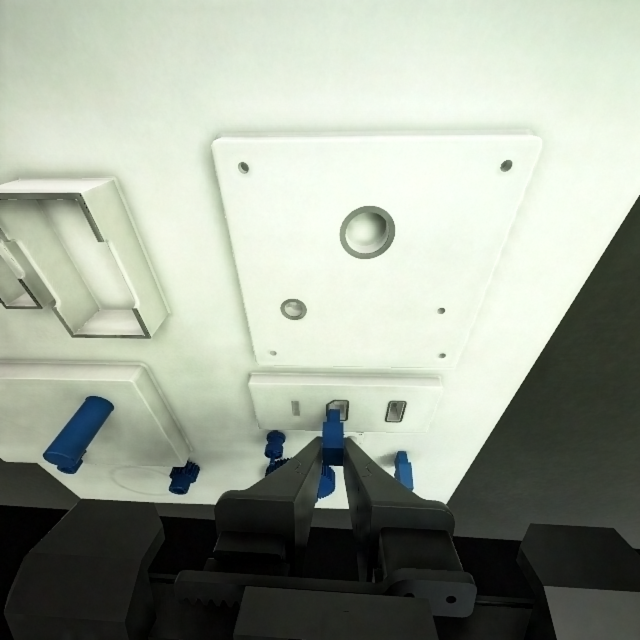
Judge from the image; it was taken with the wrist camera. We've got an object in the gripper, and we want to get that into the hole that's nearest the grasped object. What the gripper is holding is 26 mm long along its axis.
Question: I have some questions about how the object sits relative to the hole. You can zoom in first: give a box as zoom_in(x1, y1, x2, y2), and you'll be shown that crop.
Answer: zoom_in(300, 380, 400, 480)
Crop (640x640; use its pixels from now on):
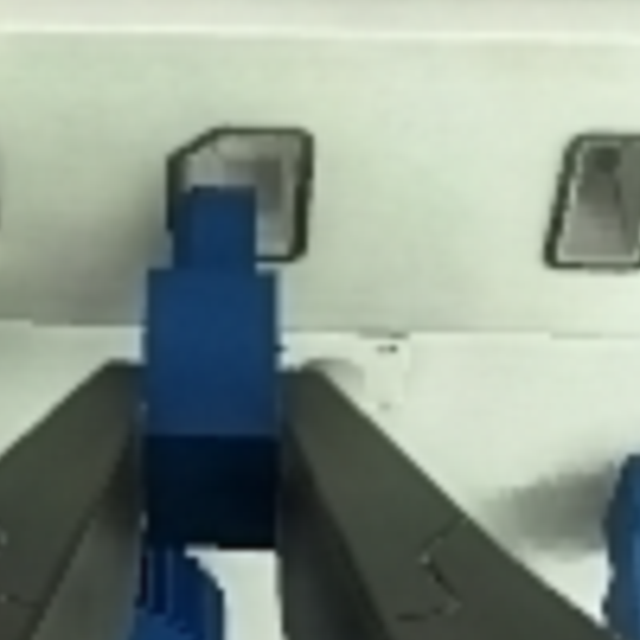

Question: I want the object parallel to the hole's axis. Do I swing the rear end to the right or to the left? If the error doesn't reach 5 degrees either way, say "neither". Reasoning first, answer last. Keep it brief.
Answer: Leading end at (215, 235)
20 mm back along its center line: (211, 428)
If it were straight, that would be at (216, 426)
The difference has a component of 4.5 px to the left
At about 10.94 px/mm, that's 4.5 / 10.94 = 0.4 mm
Its rear end leans asin(0.4 / 20) = 1° that way, so its leading end points to the right
So: neither

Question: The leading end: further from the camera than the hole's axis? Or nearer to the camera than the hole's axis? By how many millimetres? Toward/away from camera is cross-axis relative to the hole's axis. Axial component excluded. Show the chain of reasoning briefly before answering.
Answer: Leading end at (215, 235), hole at (238, 197)
Gap along the axis ≈ 3.4 mm
Pushed straight in, it lands at (215, 205)
Its miss has a component of 8.7 px further from the camera
Scale that way ≈ 5.91 px/mm
Offset = 8.7 / 5.91 = 1.5 mm
So: Further, 1.5 mm
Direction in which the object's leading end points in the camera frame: [0.05, -0.63, 0.77]
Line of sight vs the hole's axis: 55 degrees
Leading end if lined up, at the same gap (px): (239, 226)
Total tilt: 2 degrees
